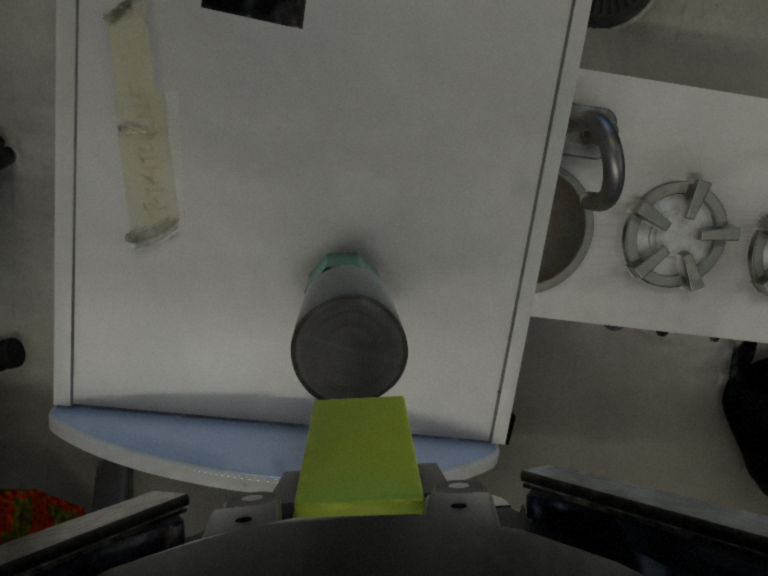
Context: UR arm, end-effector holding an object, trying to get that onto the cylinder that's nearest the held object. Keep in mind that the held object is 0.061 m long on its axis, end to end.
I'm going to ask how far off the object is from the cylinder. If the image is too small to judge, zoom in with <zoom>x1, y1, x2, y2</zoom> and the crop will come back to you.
<zoom>150, 156, 570, 576</zoom>
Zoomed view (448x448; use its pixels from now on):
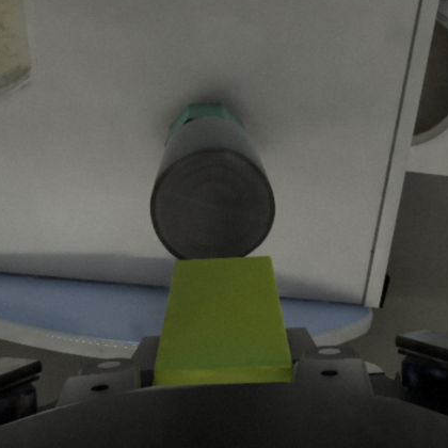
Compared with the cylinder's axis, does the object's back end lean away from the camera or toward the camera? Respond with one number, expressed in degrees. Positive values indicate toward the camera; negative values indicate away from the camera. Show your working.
Leading end at [225, 302]
30 mm back along its center line: [225, 354]
If it were straight, that would be at [229, 357]
The difference has a component of 3.5 px toward the camera
At about 3.39 px/mm, that's 3.5 / 3.39 = 1.0 mm
Its back end leans asin(1.0 / 30) = 2° that way, so its leading end points away from the camera
So: +2
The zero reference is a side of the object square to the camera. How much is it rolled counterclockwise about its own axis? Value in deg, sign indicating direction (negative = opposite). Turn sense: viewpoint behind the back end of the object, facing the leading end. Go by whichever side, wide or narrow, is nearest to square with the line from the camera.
+2
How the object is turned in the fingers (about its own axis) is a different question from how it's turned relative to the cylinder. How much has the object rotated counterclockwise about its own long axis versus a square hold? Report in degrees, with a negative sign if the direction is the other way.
0
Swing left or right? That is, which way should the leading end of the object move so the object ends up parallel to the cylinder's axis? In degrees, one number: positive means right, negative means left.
-2
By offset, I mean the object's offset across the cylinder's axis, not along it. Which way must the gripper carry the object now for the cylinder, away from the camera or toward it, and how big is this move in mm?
Toward the camera, 20.5 mm.
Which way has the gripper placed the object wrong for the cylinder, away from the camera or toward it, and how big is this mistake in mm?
Away from the camera, 20.5 mm.
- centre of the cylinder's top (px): [212, 209]
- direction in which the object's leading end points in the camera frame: [-0.04, -0.20, 0.98]
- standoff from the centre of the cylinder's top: 28.6 mm
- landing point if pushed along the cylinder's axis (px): [222, 263]
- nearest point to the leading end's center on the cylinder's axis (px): [214, 240]
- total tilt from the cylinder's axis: 3°
